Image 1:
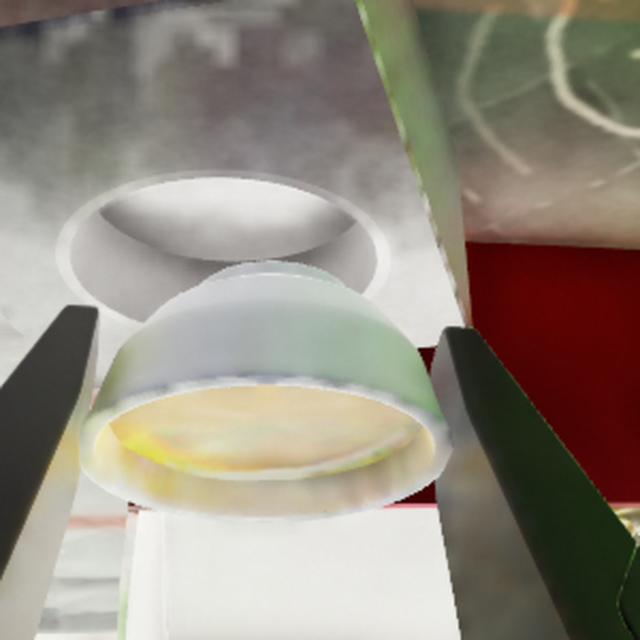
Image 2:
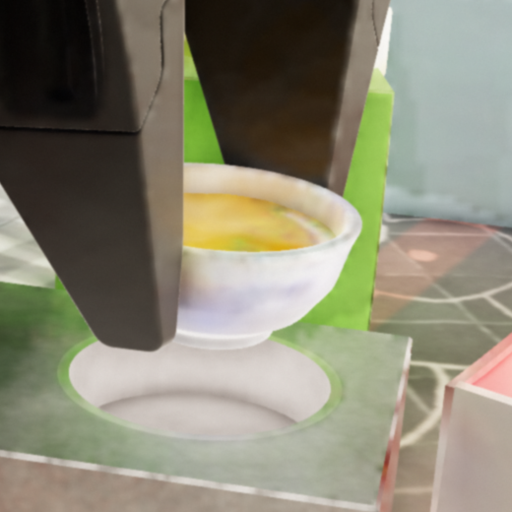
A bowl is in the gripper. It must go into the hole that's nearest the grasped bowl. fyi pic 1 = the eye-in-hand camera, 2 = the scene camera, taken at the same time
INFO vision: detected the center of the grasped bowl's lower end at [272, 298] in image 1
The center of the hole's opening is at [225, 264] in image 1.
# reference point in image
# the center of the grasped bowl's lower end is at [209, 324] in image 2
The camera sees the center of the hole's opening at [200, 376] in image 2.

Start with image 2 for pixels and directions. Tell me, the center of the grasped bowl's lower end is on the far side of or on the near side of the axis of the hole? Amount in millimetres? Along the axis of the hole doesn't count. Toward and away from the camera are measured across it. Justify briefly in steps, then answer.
Image 2: leading end at [209, 324], hole at [200, 376]
Image 1: leading end at [272, 298], hole at [225, 264]
Let g be the gap along the axis, d the offset away from image 2's camera, and s the offset to the right in image 2
s ≈ 0.8 mm
In image 2 it looks 7.8 mm out along the axis: 0.91 g + 0.4 d = 7.8
In image 1 it looks 6.1 mm across the axis (right is positive): 0.88 d + 0.47 s = 6.1
Solving: g = 5.7 mm, d = 6.5 mm
Answer: far side, 6.5 mm

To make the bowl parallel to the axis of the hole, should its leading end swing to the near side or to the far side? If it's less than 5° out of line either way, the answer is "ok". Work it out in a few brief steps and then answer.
Leading end at [209, 324]
10 mm back along its center line: [215, 262]
If it were straight, that would be at [214, 262]
The difference has a component of 0.2 px to the near side
At about 2.31 px/mm, that's 0.2 / 2.31 = 0.1 mm
Its tail end leans asin(0.1 / 10) = 1° that way, so its leading end points to the far side
Answer: ok

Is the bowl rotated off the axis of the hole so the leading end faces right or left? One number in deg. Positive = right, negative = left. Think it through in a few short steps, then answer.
Leading end at [209, 324]
10 mm back along its center line: [215, 262]
If it were straight, that would be at [214, 262]
The difference has a component of 0.9 px right
At about 6.77 px/mm, that's 0.9 / 6.77 = 0.1 mm
Its tail end leans asin(0.1 / 10) = 1° that way, so its leading end points left
Answer: -1

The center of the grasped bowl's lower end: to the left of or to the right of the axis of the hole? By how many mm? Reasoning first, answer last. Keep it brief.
Leading end at [209, 324], hole at [200, 376]
Gap along the axis ≈ 5.7 mm
Pushed straight in, it lands at [206, 359]
Its miss has a component of 5.0 px right
Scale that way ≈ 6.71 px/mm
Offset = 5.0 / 6.71 = 0.7 mm
Answer: right, 0.7 mm
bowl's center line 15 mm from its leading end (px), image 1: [267, 423]
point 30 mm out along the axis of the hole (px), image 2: [215, 182]
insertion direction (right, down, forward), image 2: [-0.08, 0.94, 0.33]
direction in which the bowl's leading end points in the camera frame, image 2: [-0.09, 0.94, 0.34]
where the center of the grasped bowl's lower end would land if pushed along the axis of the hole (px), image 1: [274, 256]
